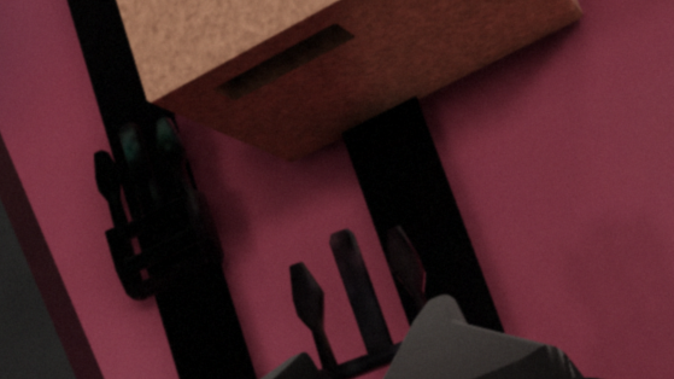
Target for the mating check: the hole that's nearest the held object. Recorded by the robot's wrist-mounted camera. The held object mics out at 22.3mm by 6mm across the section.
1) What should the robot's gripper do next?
Roll the held object 17° counterclockwise, as seen from its tail end. Then push it straight in.

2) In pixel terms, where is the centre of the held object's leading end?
(340, 233)

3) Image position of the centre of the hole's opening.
(283, 63)

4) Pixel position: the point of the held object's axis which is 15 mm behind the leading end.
(370, 319)

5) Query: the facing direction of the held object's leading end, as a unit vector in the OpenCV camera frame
[-0.32, -0.91, 0.26]

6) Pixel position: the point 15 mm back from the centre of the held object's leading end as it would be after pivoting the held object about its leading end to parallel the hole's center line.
(369, 320)

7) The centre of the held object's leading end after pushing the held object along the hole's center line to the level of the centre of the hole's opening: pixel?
(282, 64)

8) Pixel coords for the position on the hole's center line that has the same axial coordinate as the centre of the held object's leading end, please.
(341, 232)
